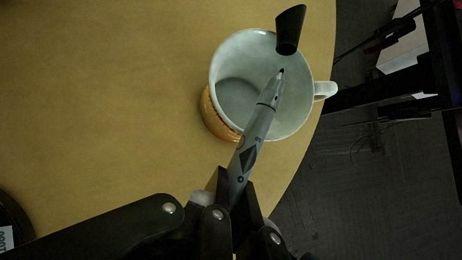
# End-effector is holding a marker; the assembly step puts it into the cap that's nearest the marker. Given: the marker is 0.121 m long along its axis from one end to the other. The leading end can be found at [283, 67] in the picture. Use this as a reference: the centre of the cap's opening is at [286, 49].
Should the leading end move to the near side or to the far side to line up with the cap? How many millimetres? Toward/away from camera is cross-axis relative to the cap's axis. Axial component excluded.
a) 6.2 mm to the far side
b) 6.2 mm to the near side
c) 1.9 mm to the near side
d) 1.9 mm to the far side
d

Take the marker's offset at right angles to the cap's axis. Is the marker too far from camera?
No

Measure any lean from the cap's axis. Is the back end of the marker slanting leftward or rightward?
It slants leftward.

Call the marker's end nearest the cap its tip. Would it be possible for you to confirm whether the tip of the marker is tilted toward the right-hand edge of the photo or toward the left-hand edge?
It is tilted toward the right-hand edge.

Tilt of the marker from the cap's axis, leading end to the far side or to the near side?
far side

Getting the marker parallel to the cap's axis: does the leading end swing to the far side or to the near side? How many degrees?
near side, 6.8°

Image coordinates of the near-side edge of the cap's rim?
[287, 43]

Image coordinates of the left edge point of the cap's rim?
[276, 48]

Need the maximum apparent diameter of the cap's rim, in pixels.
19 px

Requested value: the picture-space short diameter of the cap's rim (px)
12 px

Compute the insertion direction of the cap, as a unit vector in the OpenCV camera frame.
[0.24, -0.96, 0.14]

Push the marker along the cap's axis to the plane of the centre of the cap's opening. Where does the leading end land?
[287, 48]

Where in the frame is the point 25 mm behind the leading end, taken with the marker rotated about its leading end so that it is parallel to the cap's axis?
[276, 98]

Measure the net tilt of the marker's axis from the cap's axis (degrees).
11.7°
